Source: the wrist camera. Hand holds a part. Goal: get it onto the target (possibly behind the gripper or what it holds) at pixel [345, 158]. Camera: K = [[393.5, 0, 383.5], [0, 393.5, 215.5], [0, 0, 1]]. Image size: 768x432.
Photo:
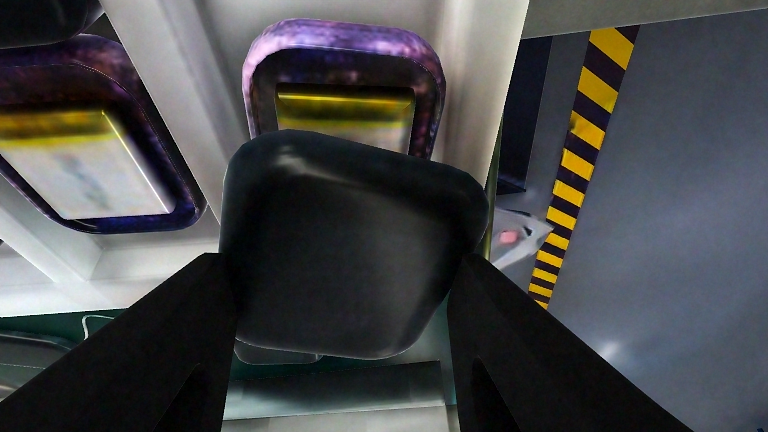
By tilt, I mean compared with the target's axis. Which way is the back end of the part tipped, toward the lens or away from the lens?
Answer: Toward the lens
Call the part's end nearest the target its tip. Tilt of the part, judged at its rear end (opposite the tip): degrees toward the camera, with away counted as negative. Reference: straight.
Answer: 9°
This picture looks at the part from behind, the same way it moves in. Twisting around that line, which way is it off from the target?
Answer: Clockwise.
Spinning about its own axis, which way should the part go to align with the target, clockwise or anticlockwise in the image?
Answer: It should go anticlockwise.
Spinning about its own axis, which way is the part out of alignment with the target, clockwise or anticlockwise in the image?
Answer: It's out clockwise.
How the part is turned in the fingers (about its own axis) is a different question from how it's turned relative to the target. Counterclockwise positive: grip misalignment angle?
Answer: -14°
